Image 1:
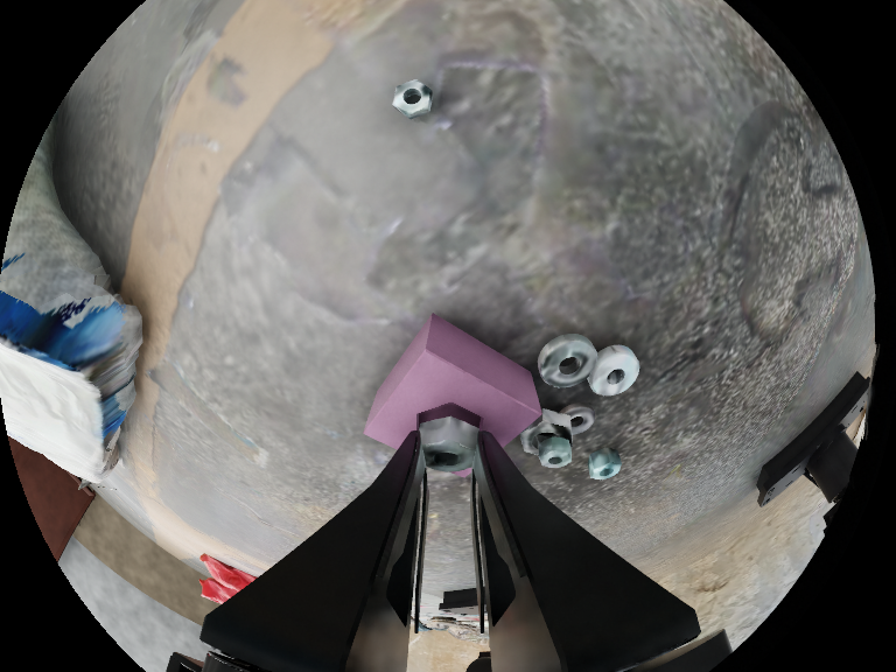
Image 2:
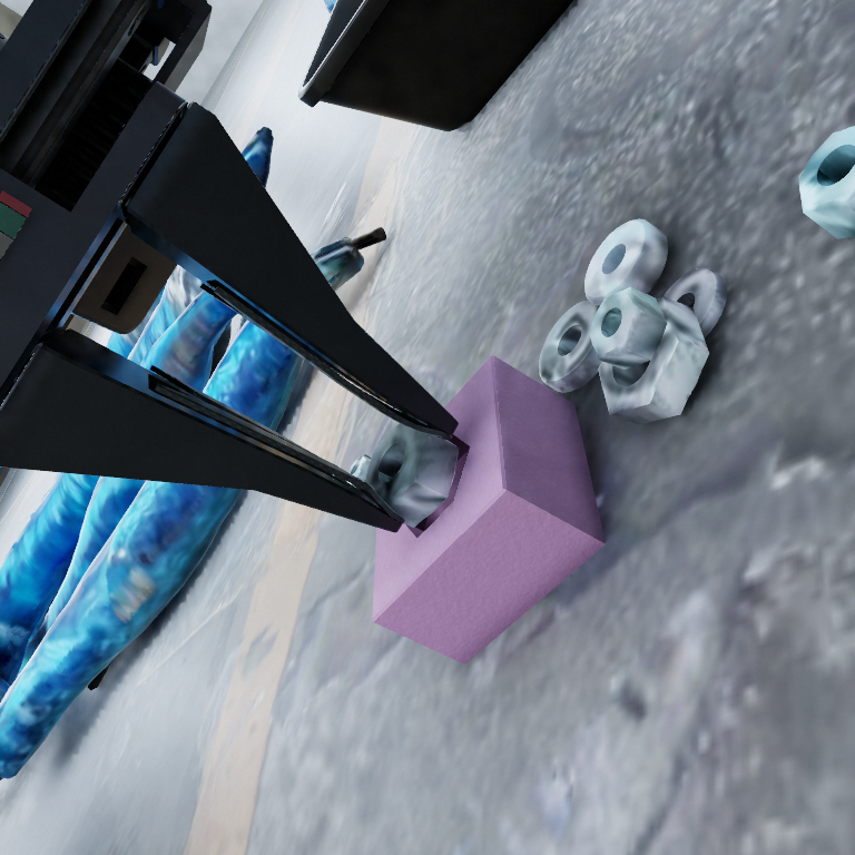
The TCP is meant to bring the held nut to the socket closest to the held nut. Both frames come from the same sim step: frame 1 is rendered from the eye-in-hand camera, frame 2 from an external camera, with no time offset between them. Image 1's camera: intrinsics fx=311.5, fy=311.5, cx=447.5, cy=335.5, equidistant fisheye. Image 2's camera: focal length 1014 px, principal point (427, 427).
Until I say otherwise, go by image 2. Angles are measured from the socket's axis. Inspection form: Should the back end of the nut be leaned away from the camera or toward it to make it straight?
The back end should be leaned 8° away from the camera.

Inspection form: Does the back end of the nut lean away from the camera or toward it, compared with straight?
The back end leans 8° toward the camera.
